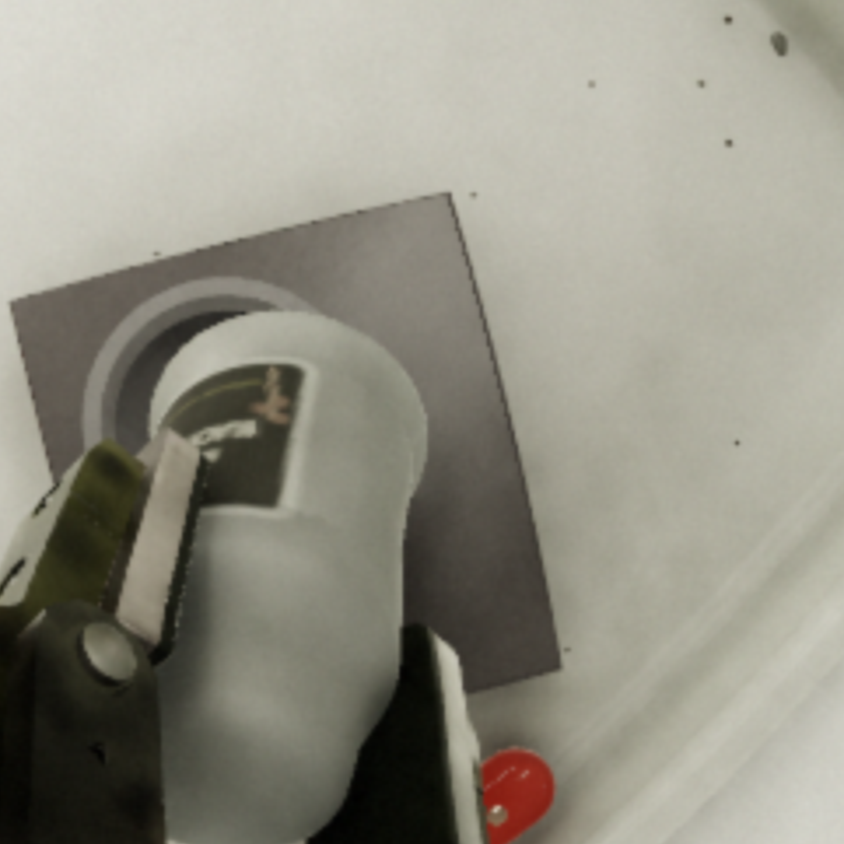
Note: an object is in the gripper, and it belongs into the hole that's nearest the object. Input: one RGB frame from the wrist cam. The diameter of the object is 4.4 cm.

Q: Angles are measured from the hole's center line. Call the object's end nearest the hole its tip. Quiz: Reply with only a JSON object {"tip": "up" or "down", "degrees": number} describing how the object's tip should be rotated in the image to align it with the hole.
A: {"tip": "down", "degrees": 34}
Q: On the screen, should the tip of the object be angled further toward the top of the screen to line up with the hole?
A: No
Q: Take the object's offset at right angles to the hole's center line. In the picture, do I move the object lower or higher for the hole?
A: Move it higher in the picture.
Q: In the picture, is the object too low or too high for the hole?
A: It's too low in the picture.
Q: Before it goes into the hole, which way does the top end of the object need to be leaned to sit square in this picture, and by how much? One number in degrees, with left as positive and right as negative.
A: -8°
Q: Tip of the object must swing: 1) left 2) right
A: 1
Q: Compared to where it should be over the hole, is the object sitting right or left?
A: right
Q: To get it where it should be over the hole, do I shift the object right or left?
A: left
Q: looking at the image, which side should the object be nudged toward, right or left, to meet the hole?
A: left
